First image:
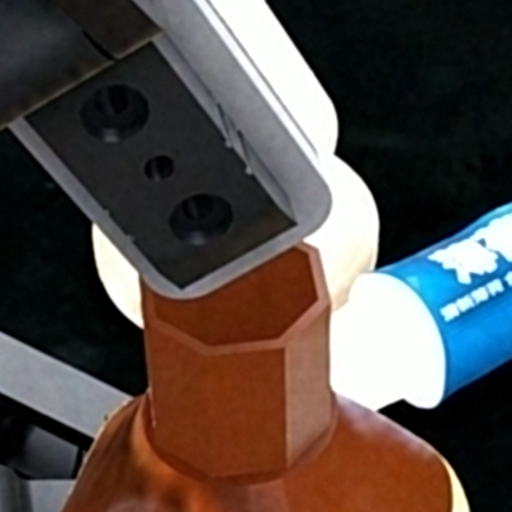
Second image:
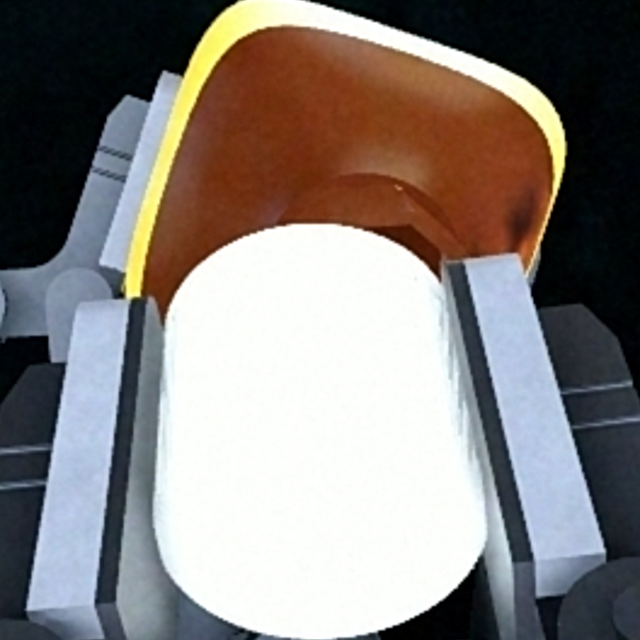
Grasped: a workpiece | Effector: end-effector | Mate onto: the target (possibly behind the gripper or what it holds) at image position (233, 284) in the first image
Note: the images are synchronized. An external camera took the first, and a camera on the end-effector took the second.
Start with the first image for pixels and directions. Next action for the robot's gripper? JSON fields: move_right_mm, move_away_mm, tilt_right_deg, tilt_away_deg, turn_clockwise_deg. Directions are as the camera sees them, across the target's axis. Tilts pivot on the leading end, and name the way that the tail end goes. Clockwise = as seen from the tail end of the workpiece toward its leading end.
{"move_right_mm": 0.3, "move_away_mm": -7.8, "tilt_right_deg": 27, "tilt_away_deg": 2, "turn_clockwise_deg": 0}
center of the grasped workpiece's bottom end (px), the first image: (224, 170)
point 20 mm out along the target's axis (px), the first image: (226, 152)
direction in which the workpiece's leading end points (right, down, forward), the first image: [0.45, 0.54, 0.71]
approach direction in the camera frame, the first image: [0.00, 0.66, 0.75]
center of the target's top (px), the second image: (378, 314)
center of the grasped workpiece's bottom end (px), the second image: (309, 340)
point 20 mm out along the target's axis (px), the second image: (396, 363)
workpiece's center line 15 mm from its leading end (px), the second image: (316, 449)
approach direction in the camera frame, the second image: [-0.01, -0.13, 0.99]
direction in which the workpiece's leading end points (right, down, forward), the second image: [-0.02, -0.57, 0.82]
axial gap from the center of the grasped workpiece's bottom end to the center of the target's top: 11 mm
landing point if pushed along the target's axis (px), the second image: (305, 316)
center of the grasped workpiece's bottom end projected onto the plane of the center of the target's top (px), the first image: (228, 238)
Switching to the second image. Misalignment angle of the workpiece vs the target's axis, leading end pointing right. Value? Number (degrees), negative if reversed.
-1
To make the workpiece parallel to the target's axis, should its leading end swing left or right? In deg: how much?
1 deg right
